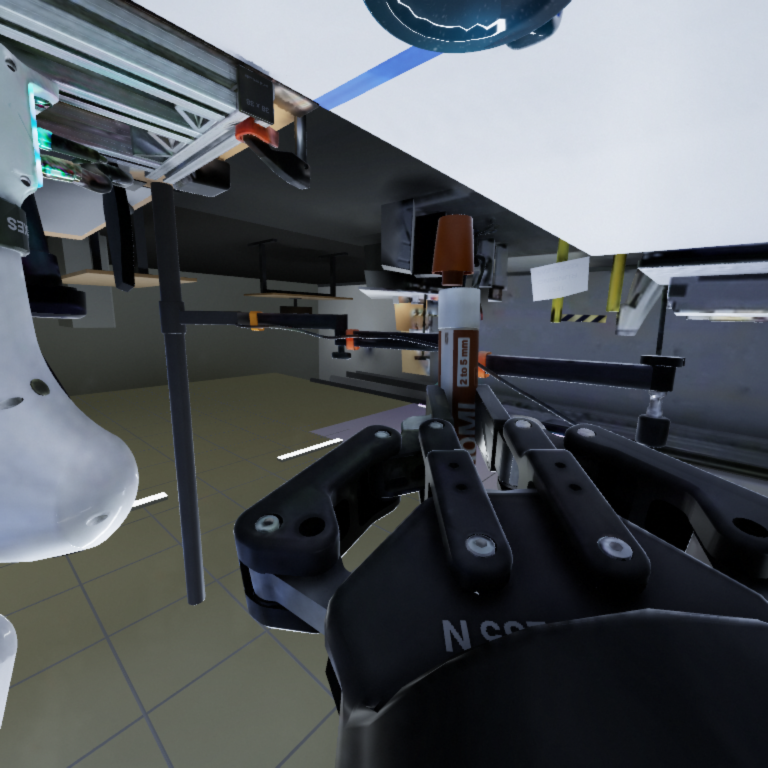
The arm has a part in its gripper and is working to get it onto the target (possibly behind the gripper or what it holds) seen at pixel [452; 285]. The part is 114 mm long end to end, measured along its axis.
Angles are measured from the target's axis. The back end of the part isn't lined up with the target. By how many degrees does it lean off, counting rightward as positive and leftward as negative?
+2°
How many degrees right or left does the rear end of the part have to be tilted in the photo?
2° left.
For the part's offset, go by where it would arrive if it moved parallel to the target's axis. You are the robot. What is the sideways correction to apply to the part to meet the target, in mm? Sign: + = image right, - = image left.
-3 mm
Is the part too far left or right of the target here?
right
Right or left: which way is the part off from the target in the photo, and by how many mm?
Right, 3 mm
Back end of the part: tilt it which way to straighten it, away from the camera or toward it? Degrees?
Away from the camera, 5°
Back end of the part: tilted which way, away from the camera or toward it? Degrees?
Toward the camera, 5°
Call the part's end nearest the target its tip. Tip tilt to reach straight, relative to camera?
5° toward the camera.
